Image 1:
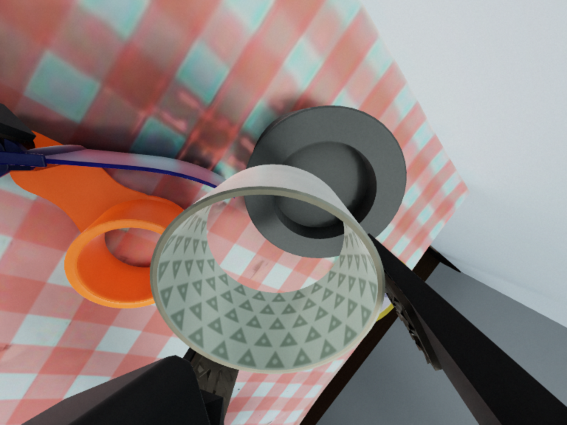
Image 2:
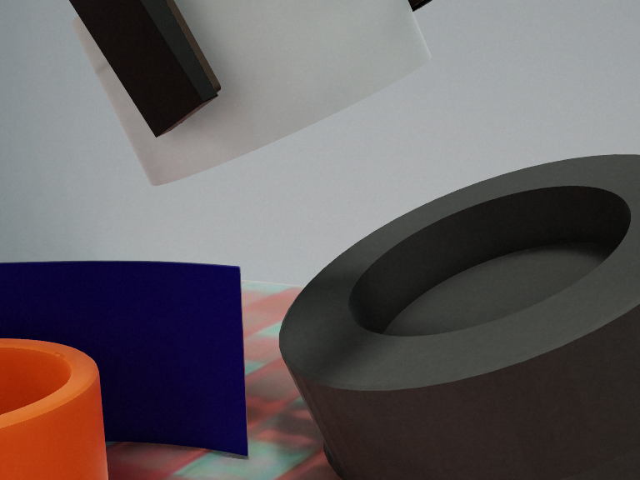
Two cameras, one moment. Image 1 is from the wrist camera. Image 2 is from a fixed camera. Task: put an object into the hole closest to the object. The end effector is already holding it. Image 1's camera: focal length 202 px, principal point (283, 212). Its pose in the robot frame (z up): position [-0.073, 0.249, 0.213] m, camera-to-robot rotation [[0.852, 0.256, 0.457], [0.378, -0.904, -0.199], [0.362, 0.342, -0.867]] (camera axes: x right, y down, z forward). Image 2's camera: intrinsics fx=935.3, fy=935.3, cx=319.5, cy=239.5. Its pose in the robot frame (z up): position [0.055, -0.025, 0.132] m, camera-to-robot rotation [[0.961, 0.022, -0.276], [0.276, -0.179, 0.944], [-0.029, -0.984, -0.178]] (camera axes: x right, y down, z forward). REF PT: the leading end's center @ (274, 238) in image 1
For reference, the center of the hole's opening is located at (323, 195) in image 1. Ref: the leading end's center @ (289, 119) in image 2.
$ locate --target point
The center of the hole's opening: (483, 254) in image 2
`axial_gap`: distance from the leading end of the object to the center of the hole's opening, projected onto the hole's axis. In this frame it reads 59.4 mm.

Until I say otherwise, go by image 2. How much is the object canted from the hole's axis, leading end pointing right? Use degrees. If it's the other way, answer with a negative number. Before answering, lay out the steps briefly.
Leading end at (289, 119)
30 mm back along its center line: (241, 12)
If it were straight, that would be at (242, 12)
The difference has a component of 1.8 px left
At about 3.9 px/mm, that's 1.8 / 3.9 = 0.5 mm
Its rear end leans asin(0.5 / 30) = 1° that way, so its leading end points right
So: 1

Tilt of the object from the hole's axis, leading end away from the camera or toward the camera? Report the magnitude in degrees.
6° toward

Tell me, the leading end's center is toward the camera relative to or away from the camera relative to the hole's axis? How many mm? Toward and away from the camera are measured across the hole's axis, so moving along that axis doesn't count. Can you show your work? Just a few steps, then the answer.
Image 2: leading end at (289, 119), hole at (483, 254)
Image 1: leading end at (274, 238), hole at (323, 195)
Let g be the gap along the axis, d the offset away from image 2's camera, and s the offset to the right in image 2
s ≈ -34.5 mm
In image 2 it looks 51.4 mm out along the axis: 0.92 g + 0.38 d + 0.03 s = 51.4
In image 1 it looks 12.3 mm out along the axis: 0.41 g - 0.77 d + 0.49 s = 12.3
Solving: g = 59.6 mm, d = -6.2 mm
So: 6.2 mm toward

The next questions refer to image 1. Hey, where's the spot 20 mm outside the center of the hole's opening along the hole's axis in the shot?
(327, 206)

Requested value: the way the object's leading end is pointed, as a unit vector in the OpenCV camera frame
[0.03, -0.36, 0.93]

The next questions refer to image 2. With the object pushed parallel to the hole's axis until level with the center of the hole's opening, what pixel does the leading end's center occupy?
(374, 308)

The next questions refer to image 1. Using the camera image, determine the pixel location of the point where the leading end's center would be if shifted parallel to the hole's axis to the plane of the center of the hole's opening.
(279, 196)

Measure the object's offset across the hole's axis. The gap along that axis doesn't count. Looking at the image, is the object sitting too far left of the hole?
Yes
